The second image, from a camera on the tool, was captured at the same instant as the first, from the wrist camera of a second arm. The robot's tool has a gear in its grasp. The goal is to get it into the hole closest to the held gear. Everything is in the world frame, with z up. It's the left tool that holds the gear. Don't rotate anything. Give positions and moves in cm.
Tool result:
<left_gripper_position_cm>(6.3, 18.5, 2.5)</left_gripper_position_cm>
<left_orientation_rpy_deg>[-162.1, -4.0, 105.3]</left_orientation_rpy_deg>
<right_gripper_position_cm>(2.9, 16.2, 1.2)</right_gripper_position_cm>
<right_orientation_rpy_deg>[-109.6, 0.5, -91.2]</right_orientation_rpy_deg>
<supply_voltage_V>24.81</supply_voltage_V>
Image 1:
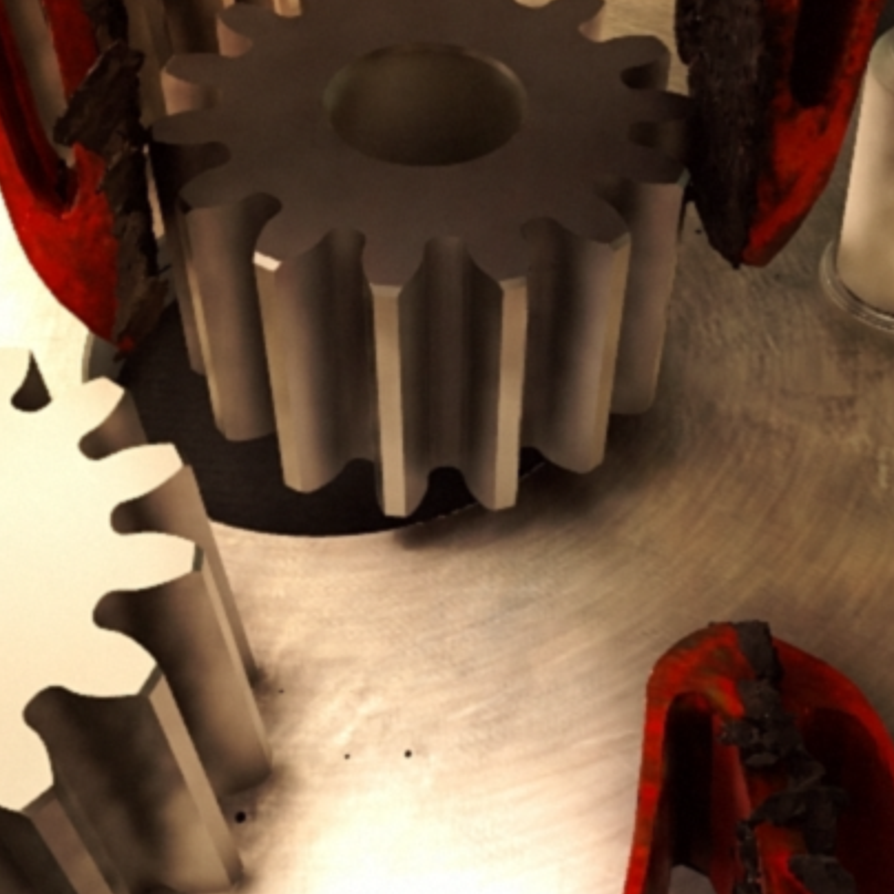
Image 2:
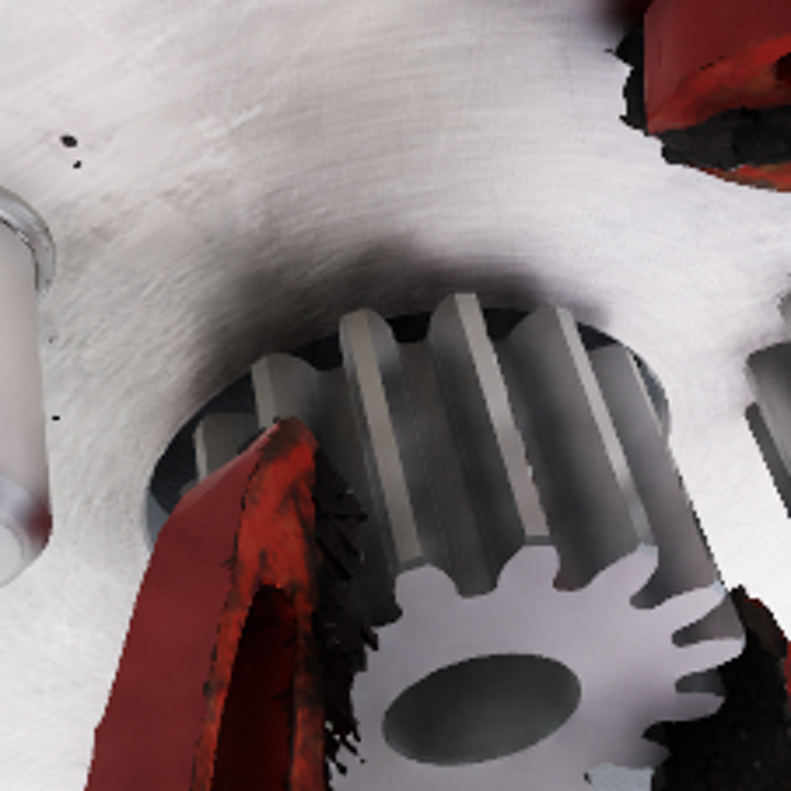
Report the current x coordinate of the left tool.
6.3 cm
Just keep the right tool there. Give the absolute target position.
(2.9, 16.2, 1.2)
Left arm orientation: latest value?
[-162.1, -4.0, 105.3]
